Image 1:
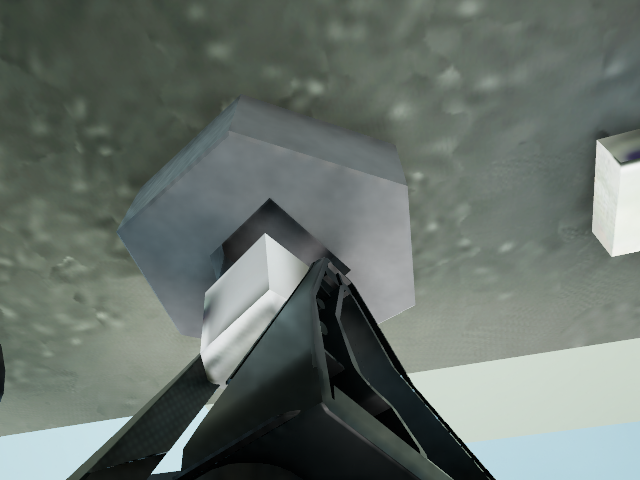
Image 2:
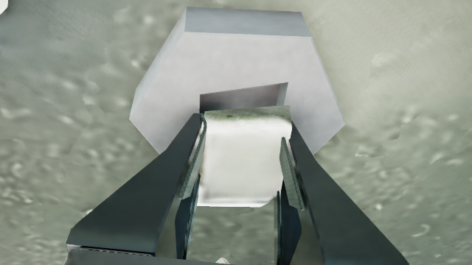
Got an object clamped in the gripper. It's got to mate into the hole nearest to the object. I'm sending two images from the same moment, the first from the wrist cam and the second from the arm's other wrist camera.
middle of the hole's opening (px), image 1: (277, 272)
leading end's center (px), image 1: (272, 303)
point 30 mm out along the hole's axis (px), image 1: (269, 354)
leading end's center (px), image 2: (242, 141)
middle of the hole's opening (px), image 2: (240, 122)
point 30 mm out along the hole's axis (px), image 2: (245, 170)
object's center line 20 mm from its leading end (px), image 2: (240, 173)
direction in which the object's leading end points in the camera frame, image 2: [0.06, -0.58, 0.81]
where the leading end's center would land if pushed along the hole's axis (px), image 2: (240, 122)
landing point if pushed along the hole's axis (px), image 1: (276, 272)

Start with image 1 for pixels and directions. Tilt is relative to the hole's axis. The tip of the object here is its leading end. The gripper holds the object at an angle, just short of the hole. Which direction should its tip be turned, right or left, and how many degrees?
Right, 8 degrees

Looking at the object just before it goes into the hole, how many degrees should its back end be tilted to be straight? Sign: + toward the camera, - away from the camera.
-2°

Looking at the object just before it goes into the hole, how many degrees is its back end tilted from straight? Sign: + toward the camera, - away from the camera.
+2°

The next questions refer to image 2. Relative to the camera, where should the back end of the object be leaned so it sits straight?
Away from the camera

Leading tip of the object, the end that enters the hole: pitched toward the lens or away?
Away
